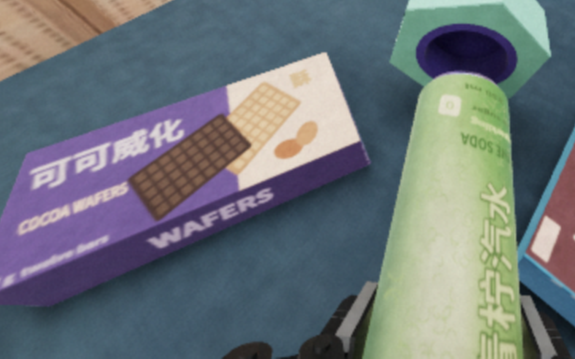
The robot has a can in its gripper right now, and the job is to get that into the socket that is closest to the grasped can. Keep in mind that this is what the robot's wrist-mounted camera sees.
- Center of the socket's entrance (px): [465, 60]
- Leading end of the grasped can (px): [463, 96]
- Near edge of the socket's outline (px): [468, 30]
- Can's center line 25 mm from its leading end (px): [461, 130]
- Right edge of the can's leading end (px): [502, 100]
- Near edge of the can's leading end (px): [466, 69]
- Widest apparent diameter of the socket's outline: 83 px
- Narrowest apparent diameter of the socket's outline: 53 px
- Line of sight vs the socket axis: 50.8 degrees
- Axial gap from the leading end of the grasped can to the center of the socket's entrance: 31.7 mm
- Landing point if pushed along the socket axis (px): [467, 59]
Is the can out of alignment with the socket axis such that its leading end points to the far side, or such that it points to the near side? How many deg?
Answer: 6.4 degrees to the far side
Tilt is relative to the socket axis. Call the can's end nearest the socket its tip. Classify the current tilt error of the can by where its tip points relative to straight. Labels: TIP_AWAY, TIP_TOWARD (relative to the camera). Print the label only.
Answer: TIP_AWAY
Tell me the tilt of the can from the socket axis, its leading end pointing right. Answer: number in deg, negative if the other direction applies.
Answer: -0.7
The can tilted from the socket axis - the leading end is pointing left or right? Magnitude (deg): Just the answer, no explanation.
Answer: 0.7 degrees left
